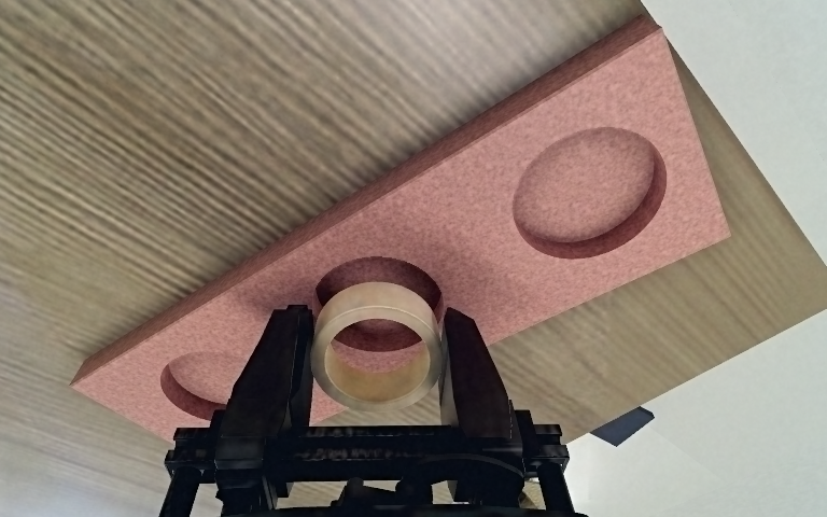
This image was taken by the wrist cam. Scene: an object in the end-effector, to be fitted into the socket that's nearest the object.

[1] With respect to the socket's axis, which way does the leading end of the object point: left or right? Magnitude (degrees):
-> 1° left
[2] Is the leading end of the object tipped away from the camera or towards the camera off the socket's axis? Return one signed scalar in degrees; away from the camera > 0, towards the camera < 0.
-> +11
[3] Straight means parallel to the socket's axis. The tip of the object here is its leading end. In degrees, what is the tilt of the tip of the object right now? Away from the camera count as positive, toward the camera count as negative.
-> +11°
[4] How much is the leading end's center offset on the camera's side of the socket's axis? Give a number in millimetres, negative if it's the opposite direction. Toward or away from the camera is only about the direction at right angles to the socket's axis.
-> -2.8
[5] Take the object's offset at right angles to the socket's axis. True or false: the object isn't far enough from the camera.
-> False
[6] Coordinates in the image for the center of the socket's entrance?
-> [378, 308]
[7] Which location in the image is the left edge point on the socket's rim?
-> [312, 306]
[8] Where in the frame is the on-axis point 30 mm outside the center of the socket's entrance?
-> [376, 379]
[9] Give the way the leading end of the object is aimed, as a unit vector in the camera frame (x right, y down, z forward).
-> [-0.06, -0.45, 0.89]
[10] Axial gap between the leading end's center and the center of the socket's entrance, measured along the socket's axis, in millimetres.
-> 9.4 mm
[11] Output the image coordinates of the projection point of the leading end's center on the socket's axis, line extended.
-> [377, 328]
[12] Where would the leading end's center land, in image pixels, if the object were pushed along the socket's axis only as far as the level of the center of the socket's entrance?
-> [378, 314]
